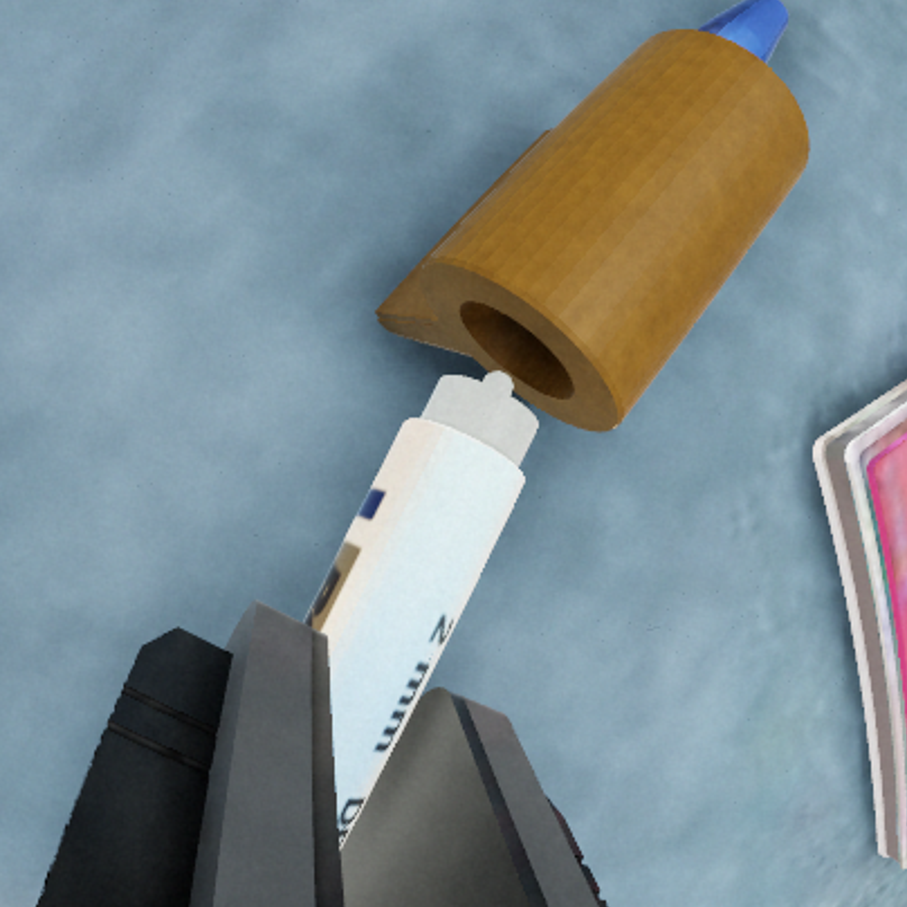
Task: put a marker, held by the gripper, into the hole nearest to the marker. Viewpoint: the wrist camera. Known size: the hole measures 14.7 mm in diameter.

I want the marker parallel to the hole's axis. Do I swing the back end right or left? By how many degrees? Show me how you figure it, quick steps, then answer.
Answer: Leading end at [503, 373]
30 mm back along its center line: [369, 644]
If it were straight, that would be at [314, 606]
The difference has a component of 65.3 px right
At about 10.3 px/mm, that's 65.3 / 10.3 = 6.3 mm
Its back end leans asin(6.3 / 30) = 12° that way, so its leading end points left
=> left, 12°
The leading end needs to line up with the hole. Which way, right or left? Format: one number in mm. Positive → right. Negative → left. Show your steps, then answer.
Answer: Leading end at [503, 373], hole at [515, 351]
Gap along the axis ≈ 2.6 mm
Pushed straight in, it lands at [519, 354]
Its miss has a component of 4.9 px right
Scale that way ≈ 9.82 px/mm
Offset = 4.9 / 9.82 = 0.5 mm
=> -0.5
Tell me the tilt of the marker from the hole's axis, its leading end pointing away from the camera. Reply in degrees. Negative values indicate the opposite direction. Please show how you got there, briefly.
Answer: If it were straight, the marker would be seen about 74° from end-on
It's seen about 71° from end-on
Its back end leans 74 - 71 = 3° closer to the camera, so its leading end points farther from the camera
=> +3
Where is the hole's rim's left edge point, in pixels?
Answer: [459, 306]
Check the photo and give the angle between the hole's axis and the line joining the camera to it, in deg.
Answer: 72°
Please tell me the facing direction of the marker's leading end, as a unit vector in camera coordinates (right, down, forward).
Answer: [0.44, -0.89, 0.10]
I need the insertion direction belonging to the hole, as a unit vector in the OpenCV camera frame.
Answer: [0.63, -0.78, 0.05]
